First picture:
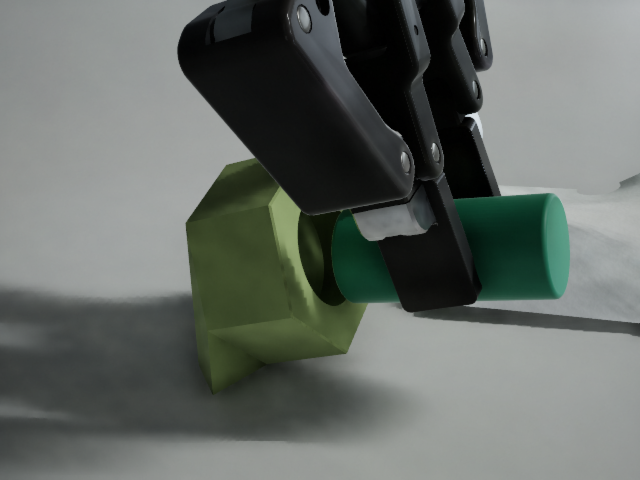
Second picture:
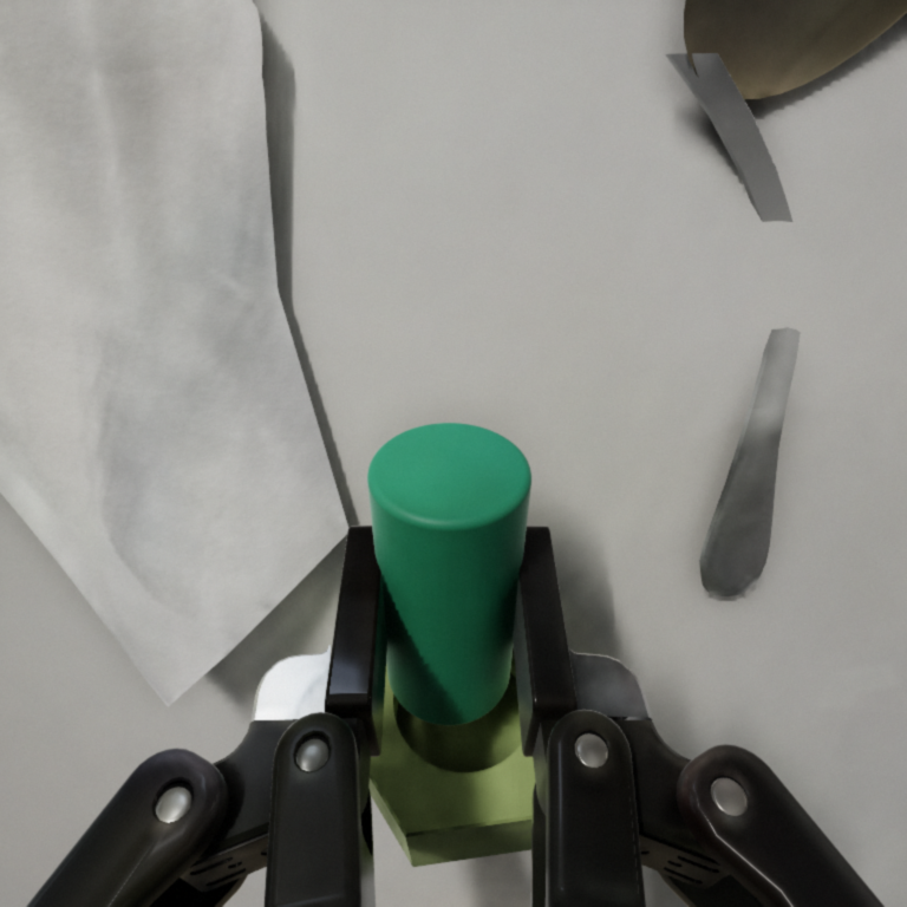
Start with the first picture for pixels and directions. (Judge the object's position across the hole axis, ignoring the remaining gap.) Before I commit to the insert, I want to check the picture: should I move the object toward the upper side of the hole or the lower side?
Move it toward the upper side in the picture.

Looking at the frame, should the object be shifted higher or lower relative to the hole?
Higher

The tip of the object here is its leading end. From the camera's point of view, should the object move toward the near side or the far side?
Toward the near side.

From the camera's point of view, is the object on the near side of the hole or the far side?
The far side.

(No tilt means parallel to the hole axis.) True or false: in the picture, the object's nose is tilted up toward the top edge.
True

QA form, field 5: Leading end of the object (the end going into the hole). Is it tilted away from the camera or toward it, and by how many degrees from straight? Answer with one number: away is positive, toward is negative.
-2°

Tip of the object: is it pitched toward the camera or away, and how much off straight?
Toward, 2°

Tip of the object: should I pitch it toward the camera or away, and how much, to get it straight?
Away, 2°
